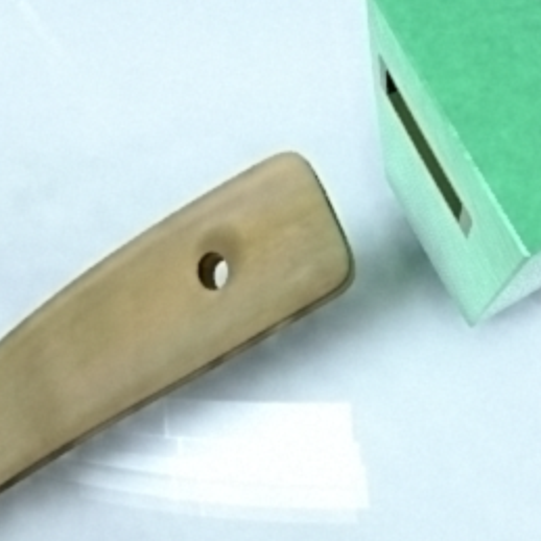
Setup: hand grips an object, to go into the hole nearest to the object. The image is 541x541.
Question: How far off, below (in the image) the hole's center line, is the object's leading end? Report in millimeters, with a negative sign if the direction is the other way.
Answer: 3.2
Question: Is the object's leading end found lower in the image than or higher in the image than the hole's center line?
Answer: lower
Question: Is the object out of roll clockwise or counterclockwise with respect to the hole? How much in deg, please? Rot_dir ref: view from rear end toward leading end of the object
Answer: 4° clockwise
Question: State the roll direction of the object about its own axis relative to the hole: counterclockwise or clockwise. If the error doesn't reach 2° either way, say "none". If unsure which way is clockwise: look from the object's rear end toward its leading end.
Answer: clockwise
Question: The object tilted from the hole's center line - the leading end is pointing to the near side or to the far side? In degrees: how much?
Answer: 2° to the near side
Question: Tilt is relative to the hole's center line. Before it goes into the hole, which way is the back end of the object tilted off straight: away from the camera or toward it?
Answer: The back end is tilted 2° away from the camera.
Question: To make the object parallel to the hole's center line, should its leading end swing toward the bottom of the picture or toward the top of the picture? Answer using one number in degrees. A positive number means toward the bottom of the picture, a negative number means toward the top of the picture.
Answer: 0
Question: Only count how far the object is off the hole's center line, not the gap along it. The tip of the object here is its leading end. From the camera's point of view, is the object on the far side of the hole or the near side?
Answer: The far side
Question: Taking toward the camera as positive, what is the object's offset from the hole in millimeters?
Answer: -4.9 mm
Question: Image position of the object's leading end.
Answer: (333, 209)
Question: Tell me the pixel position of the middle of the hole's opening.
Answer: (420, 143)
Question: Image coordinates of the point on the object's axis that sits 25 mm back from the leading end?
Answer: (204, 280)
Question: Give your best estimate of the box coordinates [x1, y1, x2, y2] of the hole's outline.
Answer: [385, 66, 463, 223]
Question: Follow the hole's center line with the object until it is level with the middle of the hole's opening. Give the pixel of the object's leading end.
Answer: (423, 164)
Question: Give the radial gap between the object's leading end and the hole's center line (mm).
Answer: 5.8
